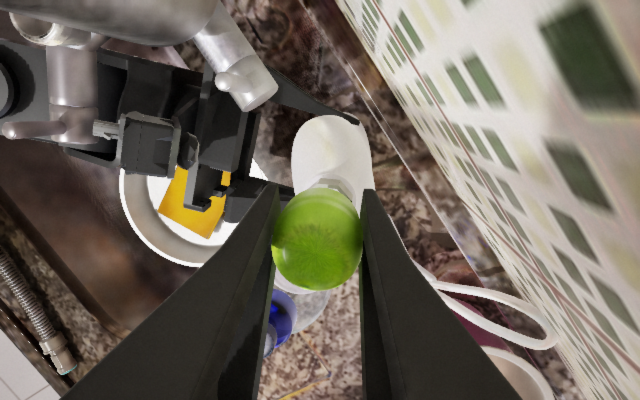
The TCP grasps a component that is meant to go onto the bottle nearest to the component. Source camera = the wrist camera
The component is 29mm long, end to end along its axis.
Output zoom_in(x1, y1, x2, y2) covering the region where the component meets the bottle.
zoom_in(250, 160, 380, 290)
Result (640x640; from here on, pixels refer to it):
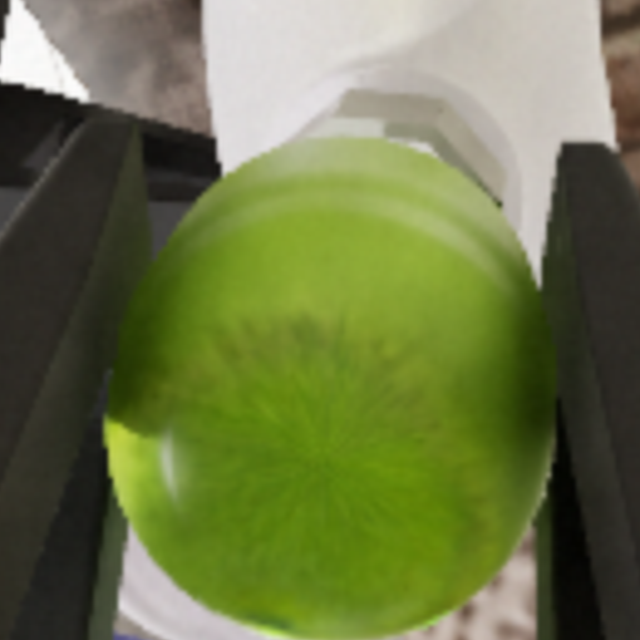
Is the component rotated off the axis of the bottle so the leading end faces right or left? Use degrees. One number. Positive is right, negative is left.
-3
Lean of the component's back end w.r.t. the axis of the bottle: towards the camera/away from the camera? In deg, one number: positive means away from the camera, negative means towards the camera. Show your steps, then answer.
Leading end at (345, 327)
20 mm back along its center line: (331, 415)
If it were straight, that would be at (306, 433)
The difference has a component of 25.8 px towards the camera
At about 16.47 px/mm, that's 25.8 / 16.47 = 1.6 mm
Its back end leans asin(1.6 / 20) = 5° that way, so its leading end points away from the camera
=> -5
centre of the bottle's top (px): (373, 242)
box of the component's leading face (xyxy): [151, 133, 542, 514]
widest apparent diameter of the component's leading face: 391 px
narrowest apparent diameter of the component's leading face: 378 px
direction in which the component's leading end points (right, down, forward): [0.04, -0.18, 0.98]
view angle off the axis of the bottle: 16°
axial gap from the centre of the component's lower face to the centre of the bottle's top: 23.2 mm
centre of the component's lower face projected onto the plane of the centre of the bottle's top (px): (378, 239)
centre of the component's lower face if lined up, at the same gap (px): (340, 331)
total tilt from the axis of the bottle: 5°
